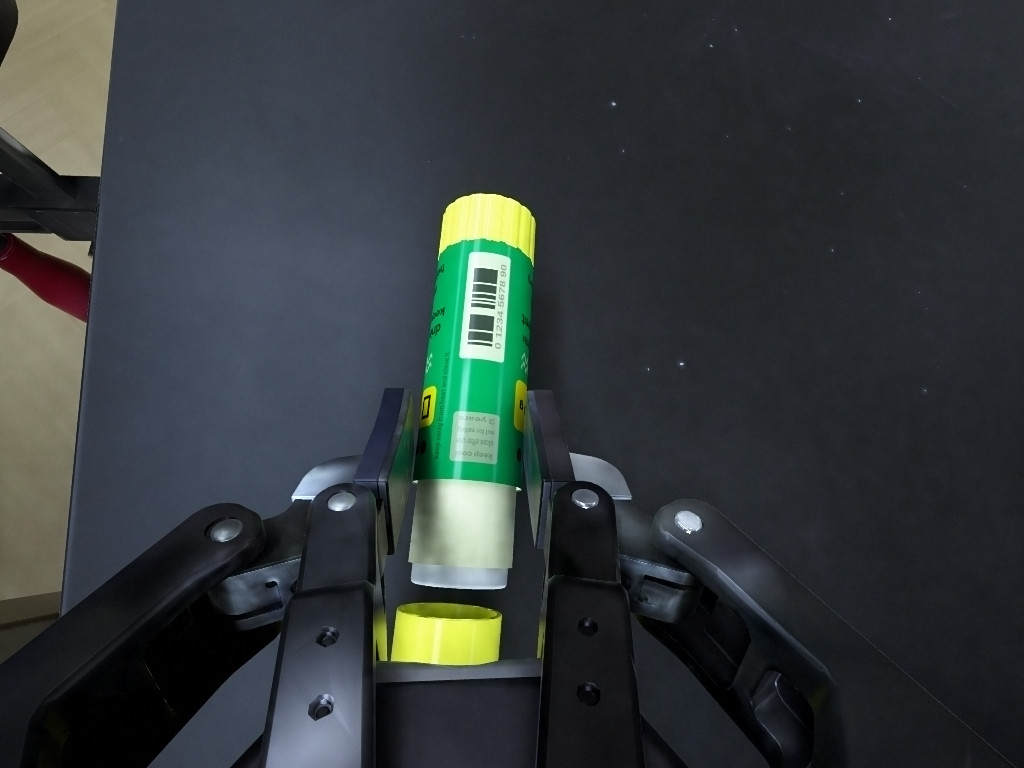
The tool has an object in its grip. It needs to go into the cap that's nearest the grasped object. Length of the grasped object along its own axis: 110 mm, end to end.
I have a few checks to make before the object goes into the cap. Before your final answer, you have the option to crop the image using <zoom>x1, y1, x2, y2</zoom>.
<zoom>160, 120, 720, 680</zoom>
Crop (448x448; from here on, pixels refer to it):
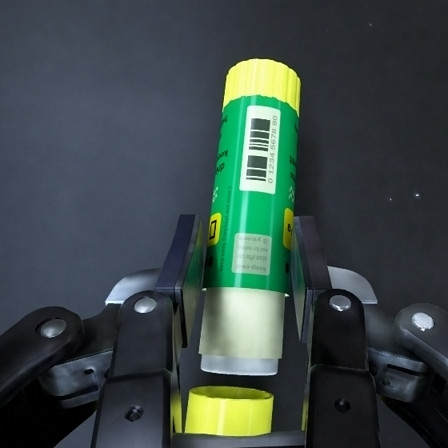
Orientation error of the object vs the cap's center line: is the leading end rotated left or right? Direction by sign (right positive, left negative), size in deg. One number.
1
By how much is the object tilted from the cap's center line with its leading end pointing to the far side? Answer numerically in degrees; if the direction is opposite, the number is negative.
-2
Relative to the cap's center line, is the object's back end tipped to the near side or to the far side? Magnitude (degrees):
far side, 2 deg
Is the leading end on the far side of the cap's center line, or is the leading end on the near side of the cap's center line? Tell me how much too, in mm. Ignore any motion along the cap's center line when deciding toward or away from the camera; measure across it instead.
Unclear from this view: probably between 26 mm to the near side and 15 mm to the near side. A closer look or another angle would help.
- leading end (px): (239, 371)
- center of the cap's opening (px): (231, 392)
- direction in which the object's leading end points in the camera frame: [-0.06, 0.95, -0.31]
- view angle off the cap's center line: 82 deg
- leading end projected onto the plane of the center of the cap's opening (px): (236, 403)
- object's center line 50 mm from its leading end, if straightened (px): (253, 222)
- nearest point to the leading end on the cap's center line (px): (234, 365)
